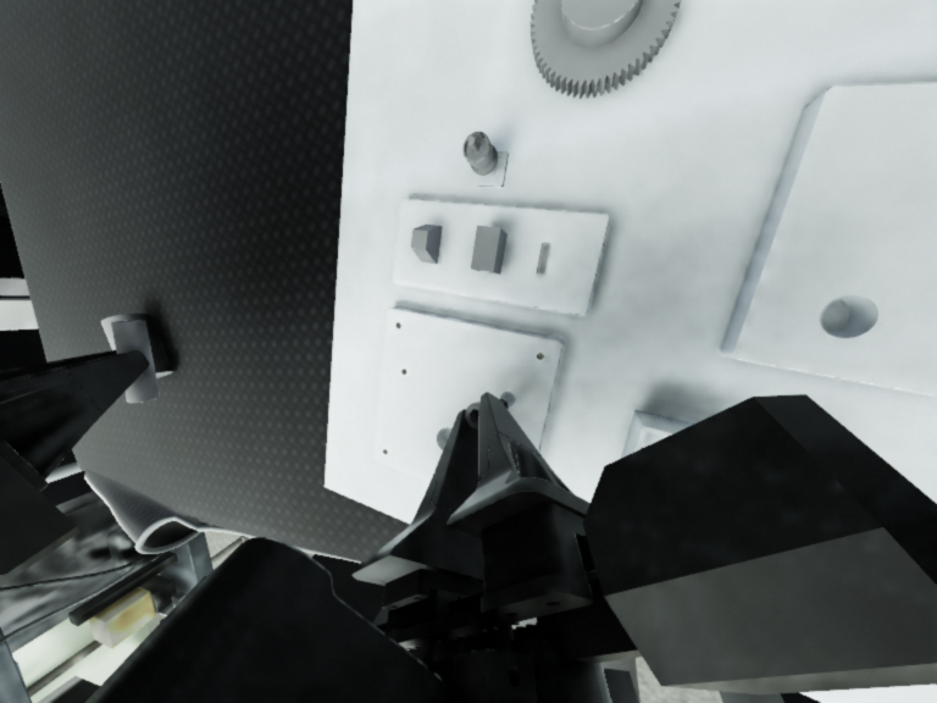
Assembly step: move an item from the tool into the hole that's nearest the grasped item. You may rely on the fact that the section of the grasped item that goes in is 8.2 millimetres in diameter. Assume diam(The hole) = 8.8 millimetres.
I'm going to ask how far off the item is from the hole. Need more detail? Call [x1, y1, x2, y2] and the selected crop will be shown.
[450, 320, 580, 450]
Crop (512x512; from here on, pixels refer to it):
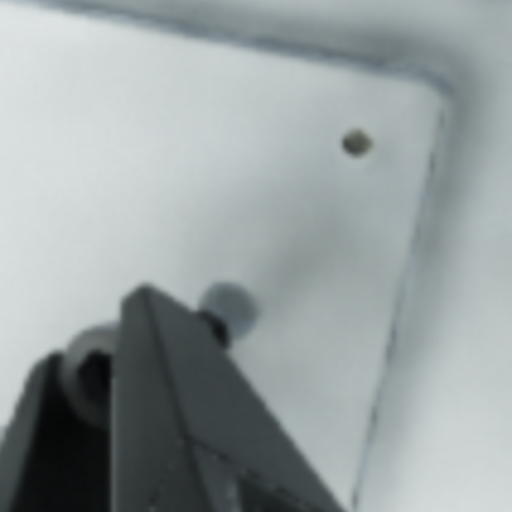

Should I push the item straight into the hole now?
Not yet. Tilt the item's back end 14 degrees to the right and 6 degrees toward the bottom of the picture, pivoting on its leading end. Move the item 2 mm to the right and 2 mm toward the top of the picture. Then slide it straight in.
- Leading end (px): (204, 338)
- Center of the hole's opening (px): (227, 311)
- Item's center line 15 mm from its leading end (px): (153, 358)
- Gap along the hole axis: 7 mm
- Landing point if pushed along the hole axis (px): (215, 322)
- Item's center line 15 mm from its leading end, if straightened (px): (179, 374)
